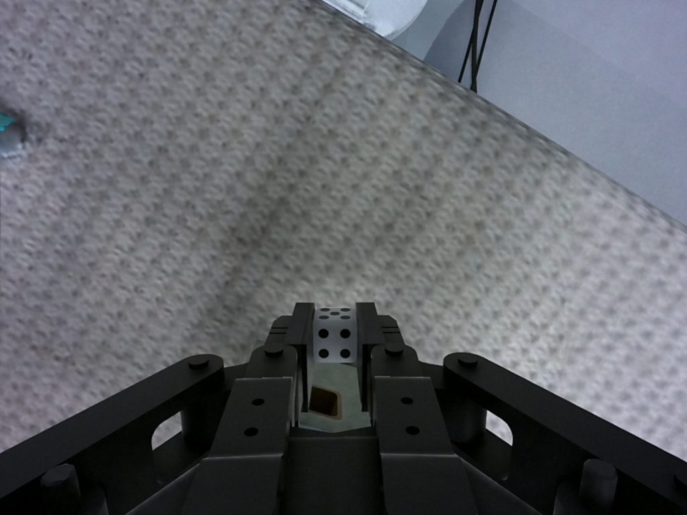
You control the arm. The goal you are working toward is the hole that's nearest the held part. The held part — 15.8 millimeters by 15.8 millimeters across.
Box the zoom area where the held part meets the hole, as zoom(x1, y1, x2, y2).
zoom(210, 300, 410, 500)
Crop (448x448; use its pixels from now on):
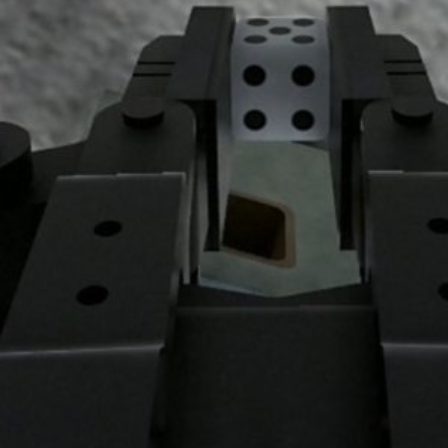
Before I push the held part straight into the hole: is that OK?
No. Swing the held part's rear end 17° right and 8° to the far side, pivoting on its leading end. Shift the held part 3 mm left and 8 mm to the far side. Then push it straight in.
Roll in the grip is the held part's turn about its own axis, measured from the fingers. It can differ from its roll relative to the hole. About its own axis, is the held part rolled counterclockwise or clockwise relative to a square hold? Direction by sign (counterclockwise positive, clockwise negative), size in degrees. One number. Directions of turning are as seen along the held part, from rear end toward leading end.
-1
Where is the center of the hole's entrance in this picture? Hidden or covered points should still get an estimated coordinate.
(231, 219)
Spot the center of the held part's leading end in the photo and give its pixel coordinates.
(280, 121)
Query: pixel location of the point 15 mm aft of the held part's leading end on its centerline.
(280, 35)
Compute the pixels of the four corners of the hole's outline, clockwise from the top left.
(183, 180), (285, 209), (286, 263), (171, 231)
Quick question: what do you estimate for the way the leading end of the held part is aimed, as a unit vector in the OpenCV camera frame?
[0.00, 0.97, 0.24]
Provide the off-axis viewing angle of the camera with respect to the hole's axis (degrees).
64°
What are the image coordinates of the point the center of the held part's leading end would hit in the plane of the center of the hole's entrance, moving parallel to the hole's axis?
(240, 246)
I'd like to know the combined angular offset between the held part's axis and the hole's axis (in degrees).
18°
